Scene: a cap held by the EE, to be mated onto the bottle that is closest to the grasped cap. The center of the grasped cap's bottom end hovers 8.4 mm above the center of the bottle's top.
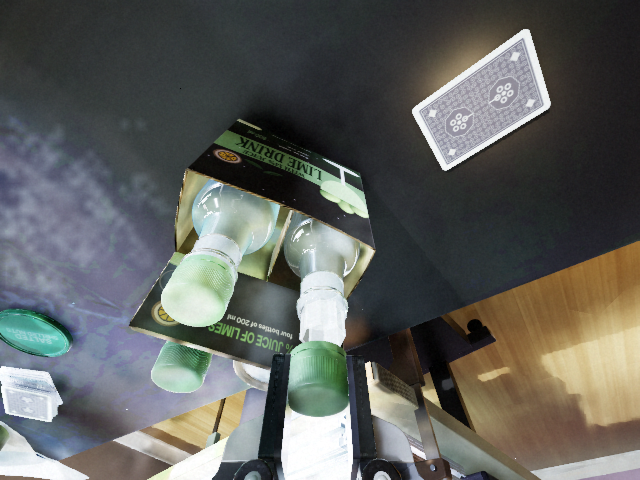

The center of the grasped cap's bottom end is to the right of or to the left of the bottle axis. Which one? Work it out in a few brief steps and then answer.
Leading end at (318, 358), bottle at (322, 337)
Gap along the axis ≈ 8.4 mm
Pushed straight on, it lands at (318, 342)
Its miss has a component of 4.0 px to the left
Scale that way ≈ 2.22 px/mm
Offset = 4.0 / 2.22 = 1.8 mm
So: left
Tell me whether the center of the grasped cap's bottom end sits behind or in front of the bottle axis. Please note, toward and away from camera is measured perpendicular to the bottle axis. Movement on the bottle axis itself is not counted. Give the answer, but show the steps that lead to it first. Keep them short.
Leading end at (318, 358), bottle at (322, 337)
Gap along the axis ≈ 8.4 mm
Pushed straight on, it lands at (318, 342)
Its miss has a component of 4.5 px away from the viewer
Scale that way ≈ 1.42 px/mm
Offset = 4.5 / 1.42 = 3.2 mm
So: behind
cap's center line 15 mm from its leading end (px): (318, 392)
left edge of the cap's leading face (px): (289, 358)
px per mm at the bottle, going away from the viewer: 1.4
